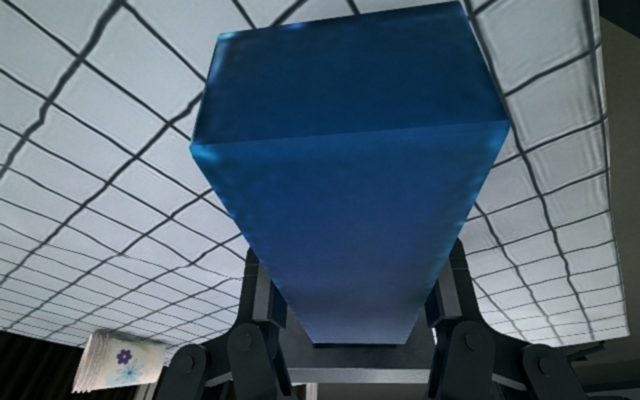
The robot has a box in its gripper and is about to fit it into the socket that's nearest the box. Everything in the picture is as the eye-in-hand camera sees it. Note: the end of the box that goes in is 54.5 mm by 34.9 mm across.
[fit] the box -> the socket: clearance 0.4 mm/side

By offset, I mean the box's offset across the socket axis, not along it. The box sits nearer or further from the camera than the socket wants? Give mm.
Nearer, 3.2 mm.

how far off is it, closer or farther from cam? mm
closer, 3.2 mm

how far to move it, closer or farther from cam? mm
farther, 3.2 mm

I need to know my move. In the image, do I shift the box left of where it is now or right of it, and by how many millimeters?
Left of it, 2.7 mm

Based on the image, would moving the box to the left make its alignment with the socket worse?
No

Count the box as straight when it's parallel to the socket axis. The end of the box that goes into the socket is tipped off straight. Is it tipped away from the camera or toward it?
away

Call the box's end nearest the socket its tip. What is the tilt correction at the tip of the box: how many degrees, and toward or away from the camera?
5.9° toward the camera

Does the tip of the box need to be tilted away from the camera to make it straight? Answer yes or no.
no
